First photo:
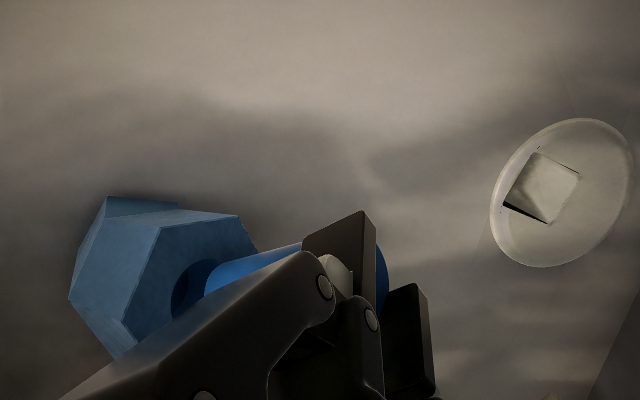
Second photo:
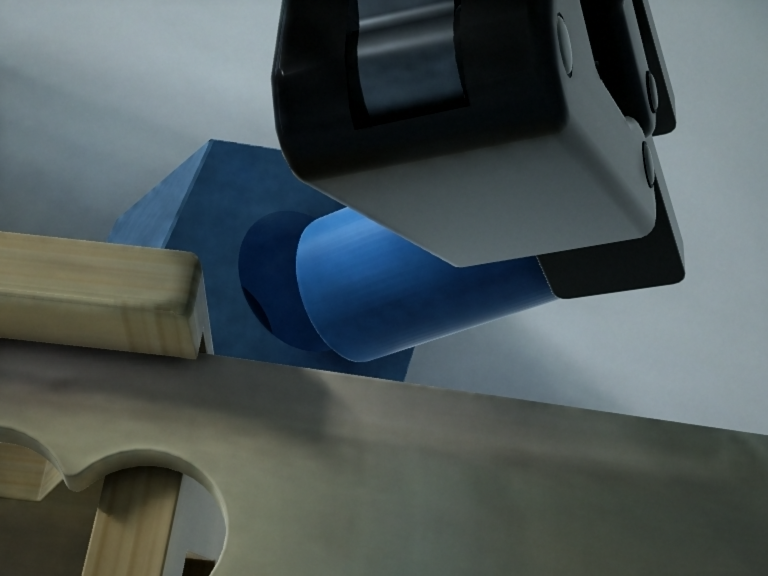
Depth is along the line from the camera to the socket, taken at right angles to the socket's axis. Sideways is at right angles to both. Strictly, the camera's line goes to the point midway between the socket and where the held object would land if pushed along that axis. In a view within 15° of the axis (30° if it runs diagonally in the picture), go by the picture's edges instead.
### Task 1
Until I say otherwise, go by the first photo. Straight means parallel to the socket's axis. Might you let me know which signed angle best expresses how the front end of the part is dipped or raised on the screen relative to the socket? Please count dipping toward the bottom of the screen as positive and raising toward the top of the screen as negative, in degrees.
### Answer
+19°
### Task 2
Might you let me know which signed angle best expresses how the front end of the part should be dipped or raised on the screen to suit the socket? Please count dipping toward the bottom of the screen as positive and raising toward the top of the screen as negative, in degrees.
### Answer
-19°
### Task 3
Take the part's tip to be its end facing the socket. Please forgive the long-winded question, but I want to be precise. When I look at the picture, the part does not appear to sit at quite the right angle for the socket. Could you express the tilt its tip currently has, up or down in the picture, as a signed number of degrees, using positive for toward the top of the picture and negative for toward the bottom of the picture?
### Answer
-19°
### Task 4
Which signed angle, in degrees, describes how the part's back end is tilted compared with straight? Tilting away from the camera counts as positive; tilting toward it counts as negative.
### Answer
+2°
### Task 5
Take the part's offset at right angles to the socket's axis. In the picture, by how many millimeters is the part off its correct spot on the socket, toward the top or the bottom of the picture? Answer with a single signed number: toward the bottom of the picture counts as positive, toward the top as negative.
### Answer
-1.6 mm
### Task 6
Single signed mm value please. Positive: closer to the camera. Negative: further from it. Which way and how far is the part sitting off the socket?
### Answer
-5.3
